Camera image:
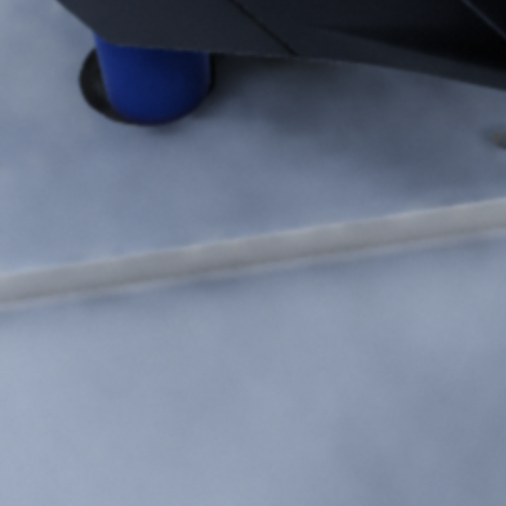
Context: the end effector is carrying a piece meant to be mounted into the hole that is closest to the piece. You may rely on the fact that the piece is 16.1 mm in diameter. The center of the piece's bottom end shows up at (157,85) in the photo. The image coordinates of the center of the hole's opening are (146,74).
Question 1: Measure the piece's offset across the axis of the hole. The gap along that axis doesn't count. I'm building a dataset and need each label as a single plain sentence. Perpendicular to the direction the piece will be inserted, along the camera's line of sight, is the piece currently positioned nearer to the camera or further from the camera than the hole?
It is positioned nearer to the camera.
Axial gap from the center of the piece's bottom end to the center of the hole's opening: 1.4 mm
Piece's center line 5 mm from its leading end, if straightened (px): (156,62)
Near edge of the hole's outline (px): (148,114)

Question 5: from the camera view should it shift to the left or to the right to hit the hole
to the left
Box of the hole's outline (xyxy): [94, 38, 201, 114]
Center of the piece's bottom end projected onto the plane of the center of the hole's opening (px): (157,91)

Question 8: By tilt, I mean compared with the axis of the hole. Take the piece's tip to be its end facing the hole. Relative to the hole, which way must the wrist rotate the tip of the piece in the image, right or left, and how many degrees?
Left, 4 degrees

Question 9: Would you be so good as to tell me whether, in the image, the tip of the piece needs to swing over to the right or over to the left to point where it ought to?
It needs to swing 4° over to the left.
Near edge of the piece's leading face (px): (159,126)
